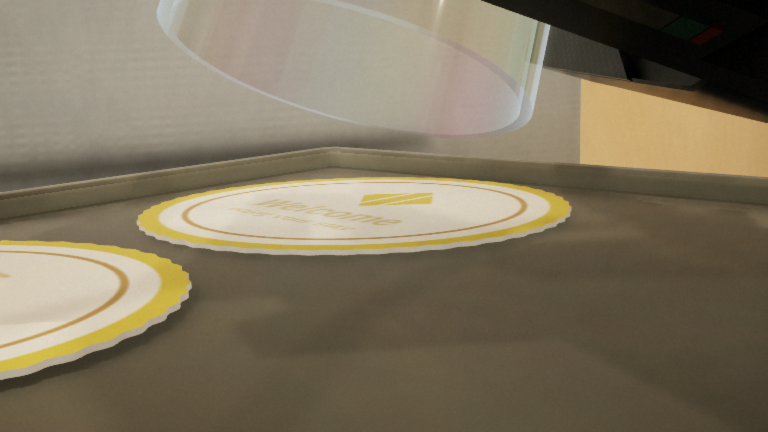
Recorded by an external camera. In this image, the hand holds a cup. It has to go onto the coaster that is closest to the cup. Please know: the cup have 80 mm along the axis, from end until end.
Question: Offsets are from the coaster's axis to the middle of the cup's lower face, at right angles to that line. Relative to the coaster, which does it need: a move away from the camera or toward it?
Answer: toward
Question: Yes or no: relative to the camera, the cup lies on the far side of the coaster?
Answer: Yes
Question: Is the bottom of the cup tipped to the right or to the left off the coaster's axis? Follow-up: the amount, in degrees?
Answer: 16 degrees left
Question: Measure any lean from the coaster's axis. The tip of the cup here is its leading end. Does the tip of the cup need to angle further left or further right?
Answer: Further right
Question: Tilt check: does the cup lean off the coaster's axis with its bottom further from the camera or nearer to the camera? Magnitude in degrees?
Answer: 20 degrees nearer
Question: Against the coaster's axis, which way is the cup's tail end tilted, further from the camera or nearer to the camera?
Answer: Further
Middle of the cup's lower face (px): (344,72)
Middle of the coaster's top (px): (355,206)
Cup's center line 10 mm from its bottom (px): (358,23)
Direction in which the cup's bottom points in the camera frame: [-0.25, 0.95, -0.17]
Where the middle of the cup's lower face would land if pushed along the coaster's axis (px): (348,203)
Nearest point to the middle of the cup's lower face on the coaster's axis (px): (351,73)
